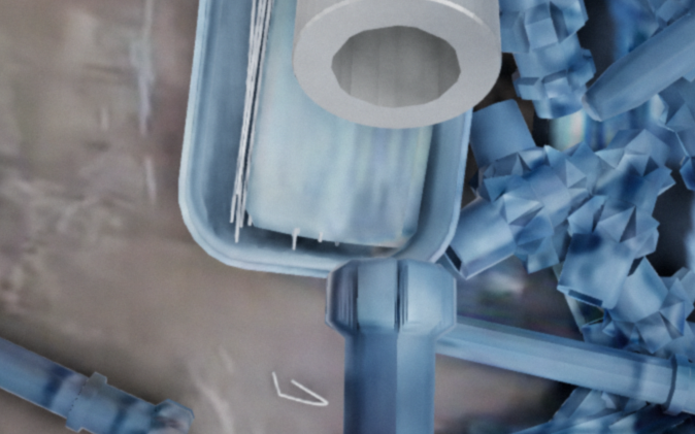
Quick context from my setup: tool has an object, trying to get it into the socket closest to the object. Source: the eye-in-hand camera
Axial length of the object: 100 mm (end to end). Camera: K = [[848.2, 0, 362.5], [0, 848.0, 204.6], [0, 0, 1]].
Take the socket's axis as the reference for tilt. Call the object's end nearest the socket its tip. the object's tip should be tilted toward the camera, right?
no
